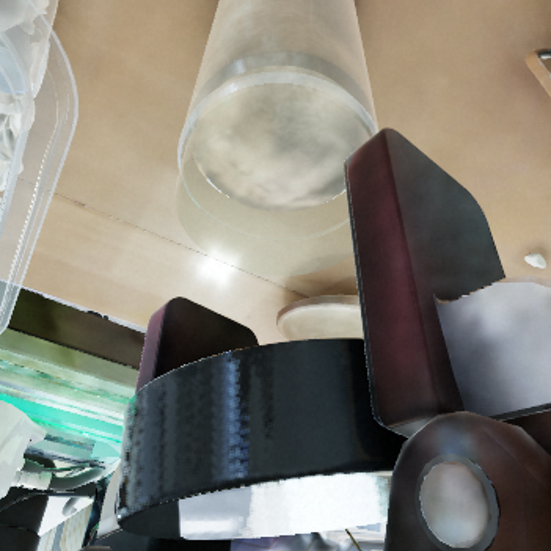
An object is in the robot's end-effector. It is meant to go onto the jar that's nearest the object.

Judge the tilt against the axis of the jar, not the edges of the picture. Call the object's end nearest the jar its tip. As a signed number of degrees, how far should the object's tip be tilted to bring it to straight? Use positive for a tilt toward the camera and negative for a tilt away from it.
-7°
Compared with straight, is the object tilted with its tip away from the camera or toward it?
It's tilted with its tip toward the camera.
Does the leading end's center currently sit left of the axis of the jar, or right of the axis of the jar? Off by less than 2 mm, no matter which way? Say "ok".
Right
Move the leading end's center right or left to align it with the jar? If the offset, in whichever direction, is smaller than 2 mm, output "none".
Left
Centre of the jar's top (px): (277, 211)
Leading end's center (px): (294, 410)
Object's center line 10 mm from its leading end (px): (304, 491)
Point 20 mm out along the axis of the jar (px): (274, 295)
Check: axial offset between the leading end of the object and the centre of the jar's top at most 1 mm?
No
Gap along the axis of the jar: 39.4 mm
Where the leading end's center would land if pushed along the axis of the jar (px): (294, 213)
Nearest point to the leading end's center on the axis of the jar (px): (270, 408)
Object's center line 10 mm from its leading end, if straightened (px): (294, 489)
